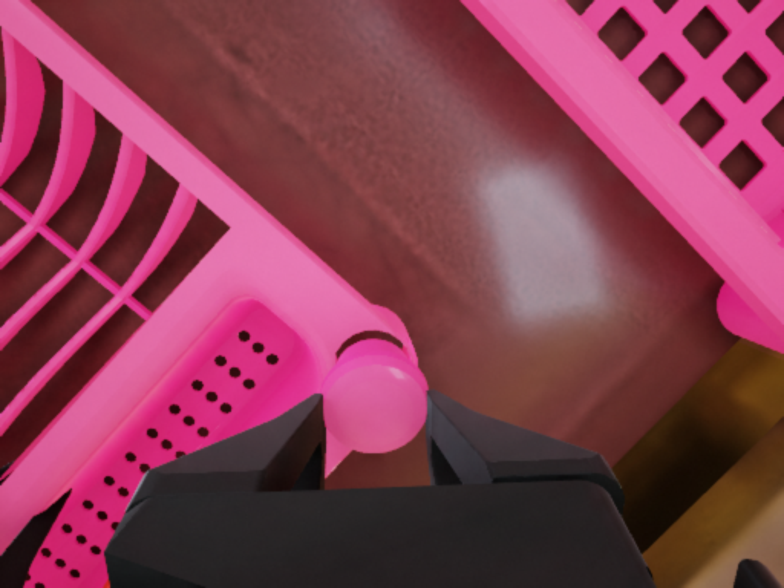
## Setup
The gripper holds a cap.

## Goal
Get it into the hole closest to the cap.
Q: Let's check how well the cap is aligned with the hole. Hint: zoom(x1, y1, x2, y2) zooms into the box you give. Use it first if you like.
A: zoom(300, 290, 460, 450)
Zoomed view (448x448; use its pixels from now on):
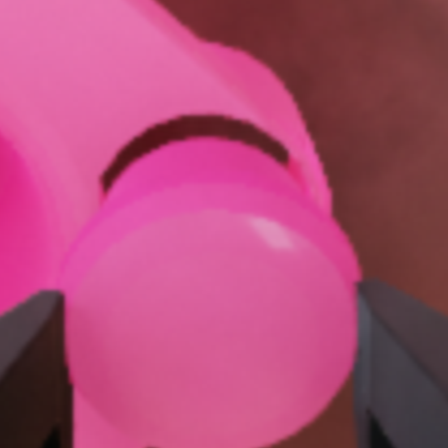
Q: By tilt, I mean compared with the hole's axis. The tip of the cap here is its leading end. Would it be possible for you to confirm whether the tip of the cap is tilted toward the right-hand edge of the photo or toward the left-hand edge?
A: It is tilted toward the right-hand edge.
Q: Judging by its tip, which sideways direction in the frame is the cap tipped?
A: Right
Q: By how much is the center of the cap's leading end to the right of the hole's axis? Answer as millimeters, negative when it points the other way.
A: 0.2
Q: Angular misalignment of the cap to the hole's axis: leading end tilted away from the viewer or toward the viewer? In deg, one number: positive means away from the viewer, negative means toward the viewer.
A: -12
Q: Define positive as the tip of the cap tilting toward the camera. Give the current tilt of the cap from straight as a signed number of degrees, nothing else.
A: 12
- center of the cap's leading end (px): (204, 233)
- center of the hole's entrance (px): (201, 221)
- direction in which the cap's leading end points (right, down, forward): [-0.06, -0.38, 0.92]
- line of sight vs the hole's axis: 17°
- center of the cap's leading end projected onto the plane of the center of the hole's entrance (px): (203, 220)
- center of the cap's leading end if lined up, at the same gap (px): (203, 234)
